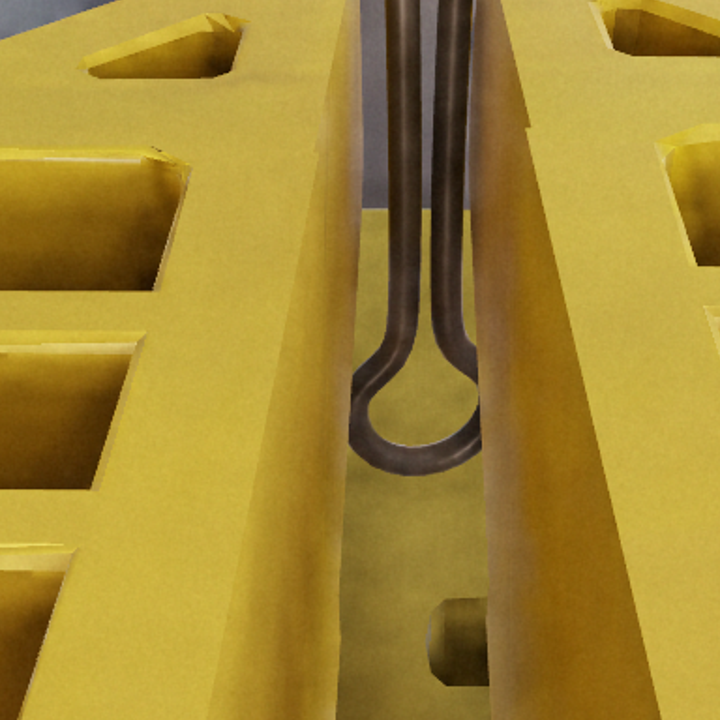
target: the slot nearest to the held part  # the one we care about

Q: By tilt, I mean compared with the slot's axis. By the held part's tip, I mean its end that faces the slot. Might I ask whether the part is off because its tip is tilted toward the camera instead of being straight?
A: Yes

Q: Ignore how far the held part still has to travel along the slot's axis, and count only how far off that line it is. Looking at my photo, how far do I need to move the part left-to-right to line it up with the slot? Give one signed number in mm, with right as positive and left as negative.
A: +6.5 mm

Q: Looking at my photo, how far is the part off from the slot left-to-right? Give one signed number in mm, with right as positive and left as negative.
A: -6.5 mm
